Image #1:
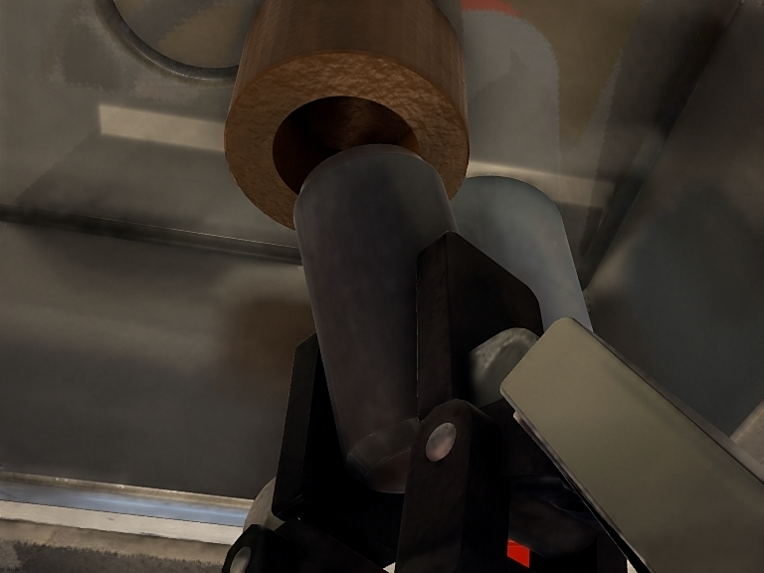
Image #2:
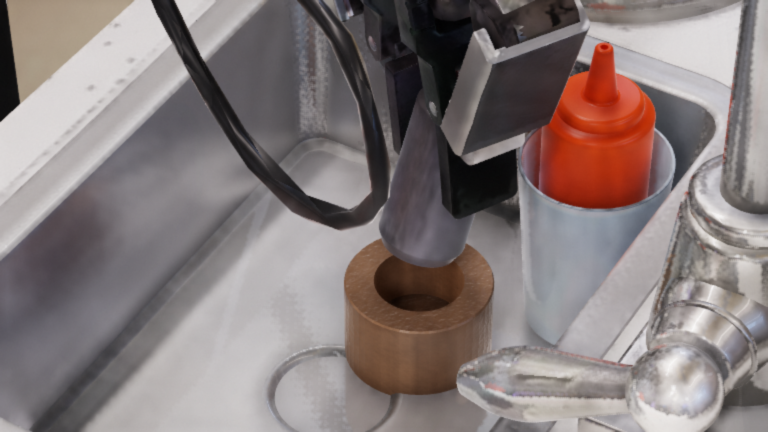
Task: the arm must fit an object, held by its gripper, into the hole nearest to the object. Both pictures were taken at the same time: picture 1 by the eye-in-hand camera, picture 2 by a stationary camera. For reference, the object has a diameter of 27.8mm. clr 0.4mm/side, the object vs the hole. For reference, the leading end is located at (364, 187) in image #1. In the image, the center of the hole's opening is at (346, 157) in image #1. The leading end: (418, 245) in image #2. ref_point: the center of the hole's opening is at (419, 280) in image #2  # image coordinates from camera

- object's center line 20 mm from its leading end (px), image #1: (388, 278)
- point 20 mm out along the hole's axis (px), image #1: (340, 230)
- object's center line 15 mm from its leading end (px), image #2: (430, 206)
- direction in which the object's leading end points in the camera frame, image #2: [-0.25, 0.83, 0.50]
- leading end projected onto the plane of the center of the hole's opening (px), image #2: (417, 270)
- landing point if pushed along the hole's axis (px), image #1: (366, 150)
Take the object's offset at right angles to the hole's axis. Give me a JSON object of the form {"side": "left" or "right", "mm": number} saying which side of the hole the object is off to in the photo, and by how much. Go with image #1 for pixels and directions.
{"side": "right", "mm": 4}
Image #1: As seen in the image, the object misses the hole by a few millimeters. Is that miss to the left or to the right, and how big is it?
To the right, 4 mm
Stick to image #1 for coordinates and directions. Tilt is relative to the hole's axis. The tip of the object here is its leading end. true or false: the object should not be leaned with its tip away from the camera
false
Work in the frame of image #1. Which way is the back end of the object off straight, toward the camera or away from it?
Away from the camera, by 9°.
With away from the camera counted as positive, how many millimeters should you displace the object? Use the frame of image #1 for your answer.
2 mm
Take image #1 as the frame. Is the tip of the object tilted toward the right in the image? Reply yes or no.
no
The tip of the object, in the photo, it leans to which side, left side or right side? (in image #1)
left
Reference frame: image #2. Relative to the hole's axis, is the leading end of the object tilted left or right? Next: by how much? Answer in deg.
14° left
